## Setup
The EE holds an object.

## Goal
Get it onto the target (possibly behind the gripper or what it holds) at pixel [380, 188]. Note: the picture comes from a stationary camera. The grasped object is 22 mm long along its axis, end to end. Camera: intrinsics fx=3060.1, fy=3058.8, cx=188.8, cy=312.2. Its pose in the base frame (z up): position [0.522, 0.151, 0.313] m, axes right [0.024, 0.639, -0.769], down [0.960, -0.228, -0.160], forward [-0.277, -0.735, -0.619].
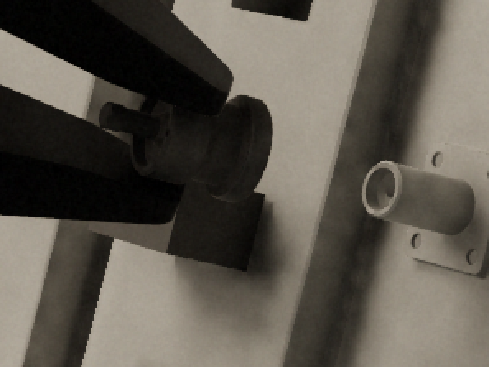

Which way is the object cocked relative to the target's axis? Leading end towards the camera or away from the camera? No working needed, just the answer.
towards

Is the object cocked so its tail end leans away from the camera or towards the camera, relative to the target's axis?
away

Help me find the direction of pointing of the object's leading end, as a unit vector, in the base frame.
[0.10, 0.22, -0.97]

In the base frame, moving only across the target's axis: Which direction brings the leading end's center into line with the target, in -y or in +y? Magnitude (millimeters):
1 mm -y

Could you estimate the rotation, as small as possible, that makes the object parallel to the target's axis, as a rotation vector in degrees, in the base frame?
[-13, 6, 0]

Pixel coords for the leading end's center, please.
(248, 151)

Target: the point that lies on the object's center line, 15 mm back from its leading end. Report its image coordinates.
(151, 126)

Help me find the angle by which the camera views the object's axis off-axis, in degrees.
65

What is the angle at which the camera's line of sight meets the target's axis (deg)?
49

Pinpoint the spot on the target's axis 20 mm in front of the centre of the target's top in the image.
(275, 162)

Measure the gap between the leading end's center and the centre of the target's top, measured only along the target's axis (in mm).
26

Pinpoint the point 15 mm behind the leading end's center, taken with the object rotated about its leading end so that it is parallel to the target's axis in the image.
(164, 130)

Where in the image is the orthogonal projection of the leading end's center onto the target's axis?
(245, 154)

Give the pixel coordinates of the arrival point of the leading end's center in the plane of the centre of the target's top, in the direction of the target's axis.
(383, 186)
